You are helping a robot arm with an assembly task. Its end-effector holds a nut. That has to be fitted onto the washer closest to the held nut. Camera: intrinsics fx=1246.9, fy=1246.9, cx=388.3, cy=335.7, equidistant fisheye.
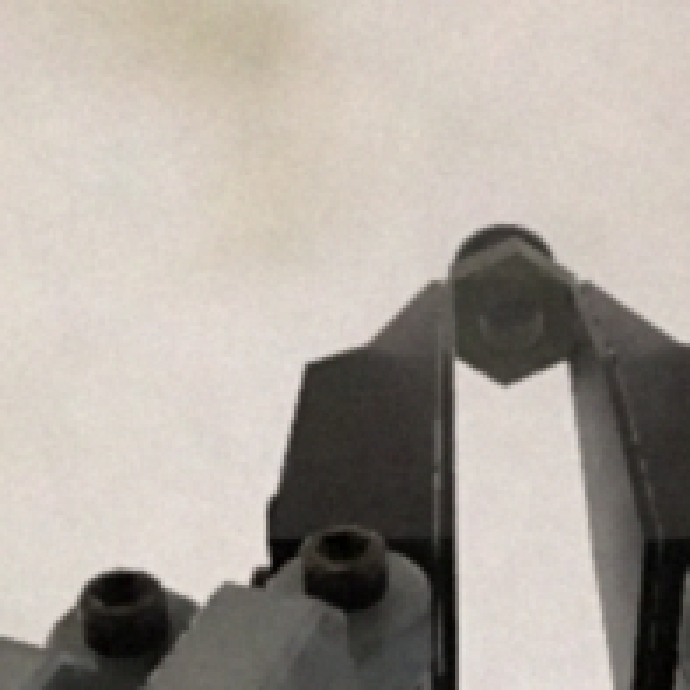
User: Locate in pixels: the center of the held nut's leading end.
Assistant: (508, 300)

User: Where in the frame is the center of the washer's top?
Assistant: (504, 282)

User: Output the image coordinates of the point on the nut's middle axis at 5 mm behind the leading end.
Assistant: (511, 319)

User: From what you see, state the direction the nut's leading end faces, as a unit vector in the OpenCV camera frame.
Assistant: [0.04, -0.43, 0.90]

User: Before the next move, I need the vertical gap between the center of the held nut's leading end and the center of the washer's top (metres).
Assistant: 0.0095 m

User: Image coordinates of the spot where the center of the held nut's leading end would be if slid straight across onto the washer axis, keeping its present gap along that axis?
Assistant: (507, 313)

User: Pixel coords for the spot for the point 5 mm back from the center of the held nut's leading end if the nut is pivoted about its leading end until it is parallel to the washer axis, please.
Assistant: (510, 318)

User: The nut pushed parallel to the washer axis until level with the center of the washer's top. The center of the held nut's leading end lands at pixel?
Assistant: (505, 270)

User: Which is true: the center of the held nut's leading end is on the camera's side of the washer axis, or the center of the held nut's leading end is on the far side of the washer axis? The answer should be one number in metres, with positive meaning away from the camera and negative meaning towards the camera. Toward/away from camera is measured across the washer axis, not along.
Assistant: -0.0015

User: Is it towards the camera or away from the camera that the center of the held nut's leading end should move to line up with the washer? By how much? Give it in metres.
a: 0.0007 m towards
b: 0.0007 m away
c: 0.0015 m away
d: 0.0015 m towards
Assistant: c

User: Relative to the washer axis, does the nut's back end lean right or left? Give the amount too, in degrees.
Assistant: right, 0.4 deg

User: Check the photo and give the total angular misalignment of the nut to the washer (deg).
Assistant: 1.6 deg
